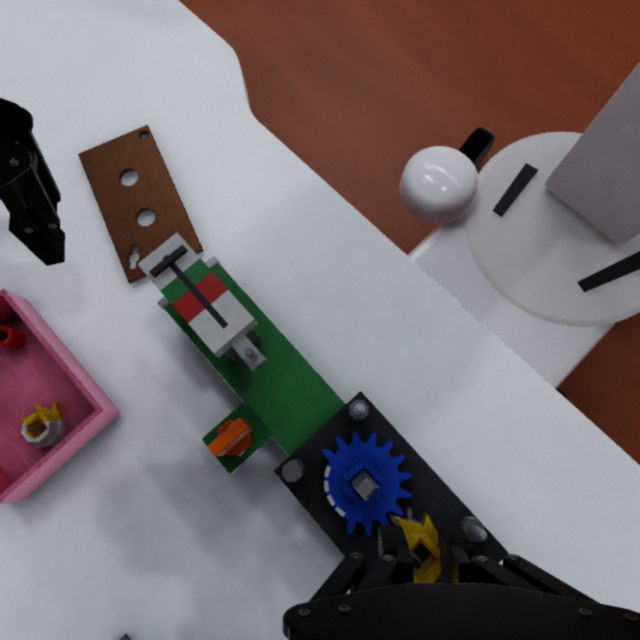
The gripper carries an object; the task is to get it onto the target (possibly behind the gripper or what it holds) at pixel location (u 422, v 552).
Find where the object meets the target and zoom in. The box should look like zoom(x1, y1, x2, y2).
zoom(360, 510, 480, 630)
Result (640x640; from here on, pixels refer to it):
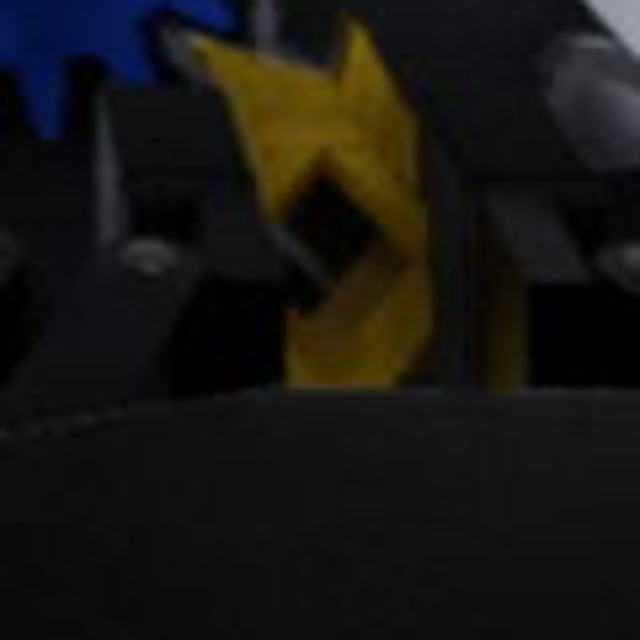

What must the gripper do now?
Shift the object 3.0 mm right. Then push it straight on.
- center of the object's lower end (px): [299, 226]
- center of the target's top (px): [335, 226]
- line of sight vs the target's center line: 14°
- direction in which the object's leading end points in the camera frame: [0.03, 0.24, 0.97]
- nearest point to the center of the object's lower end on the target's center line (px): [340, 232]
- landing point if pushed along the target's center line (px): [294, 220]
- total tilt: 0°
